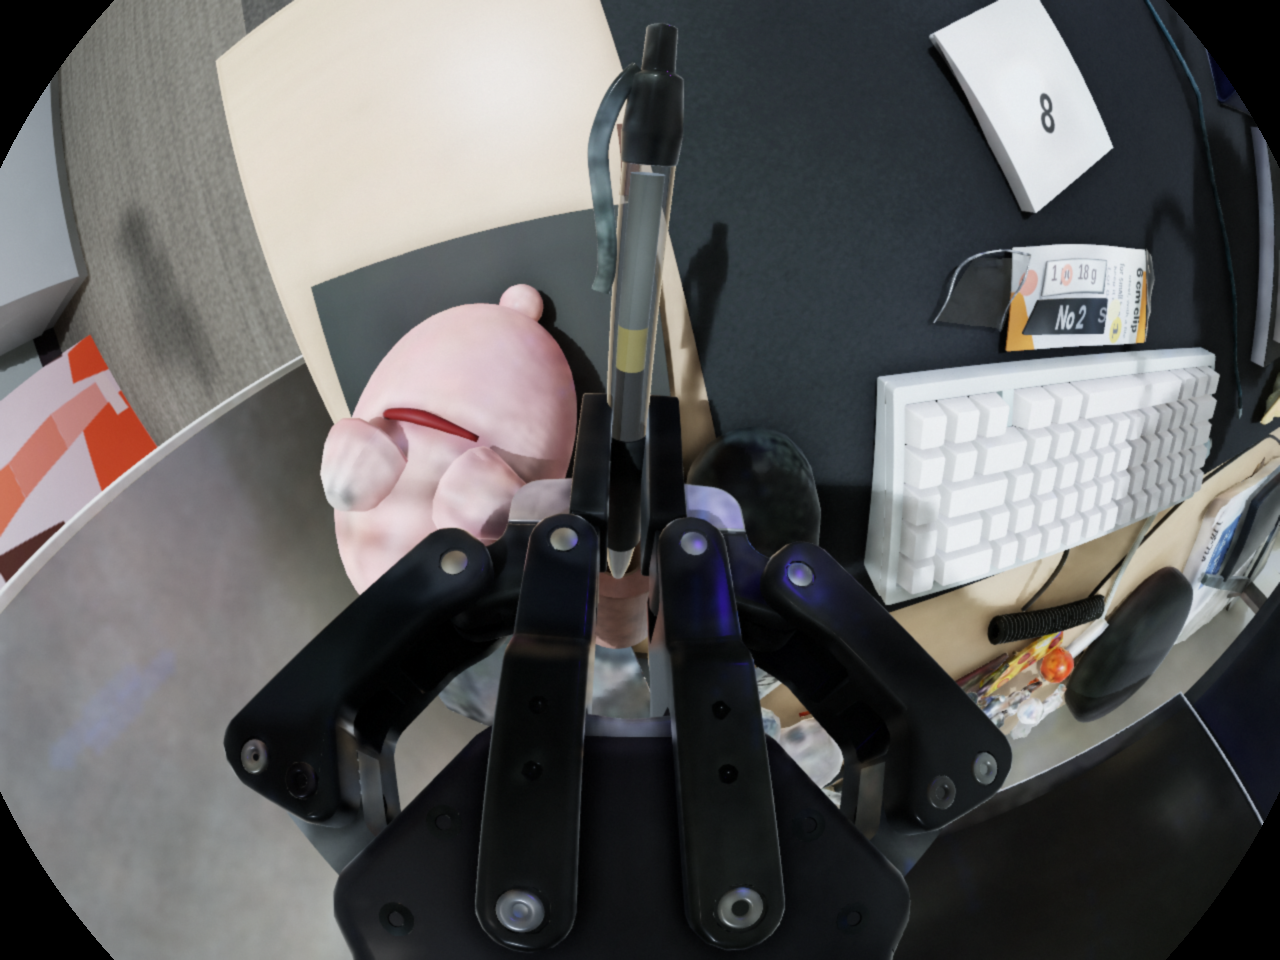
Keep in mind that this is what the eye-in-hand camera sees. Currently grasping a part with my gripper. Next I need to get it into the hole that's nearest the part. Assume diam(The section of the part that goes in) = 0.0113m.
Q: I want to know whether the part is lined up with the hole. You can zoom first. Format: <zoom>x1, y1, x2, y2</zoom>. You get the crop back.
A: <zoom>520, 490, 720, 690</zoom>
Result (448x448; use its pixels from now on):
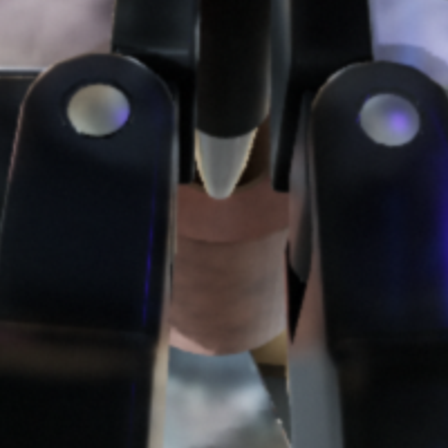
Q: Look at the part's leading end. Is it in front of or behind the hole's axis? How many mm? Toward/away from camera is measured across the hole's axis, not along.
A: in front, 9.6 mm
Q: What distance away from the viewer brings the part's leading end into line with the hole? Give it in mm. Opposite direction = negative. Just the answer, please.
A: 9.6
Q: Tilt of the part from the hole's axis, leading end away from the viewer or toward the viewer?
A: toward
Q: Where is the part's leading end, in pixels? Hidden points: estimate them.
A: (219,188)
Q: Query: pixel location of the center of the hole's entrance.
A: (221,144)
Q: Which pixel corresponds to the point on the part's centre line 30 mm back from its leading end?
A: (230,36)
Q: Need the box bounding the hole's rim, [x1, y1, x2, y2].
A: [168, 101, 273, 189]
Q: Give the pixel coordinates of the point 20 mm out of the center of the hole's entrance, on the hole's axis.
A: (224,63)
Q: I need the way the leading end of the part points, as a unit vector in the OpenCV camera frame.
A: [-0.08, 0.75, 0.65]
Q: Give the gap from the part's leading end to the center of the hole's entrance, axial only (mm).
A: 3.2 mm
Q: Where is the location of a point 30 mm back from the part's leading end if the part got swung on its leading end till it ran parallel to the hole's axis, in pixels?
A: (224,60)
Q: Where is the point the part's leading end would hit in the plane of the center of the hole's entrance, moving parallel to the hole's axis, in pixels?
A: (218,200)
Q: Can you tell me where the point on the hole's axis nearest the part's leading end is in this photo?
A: (221,132)
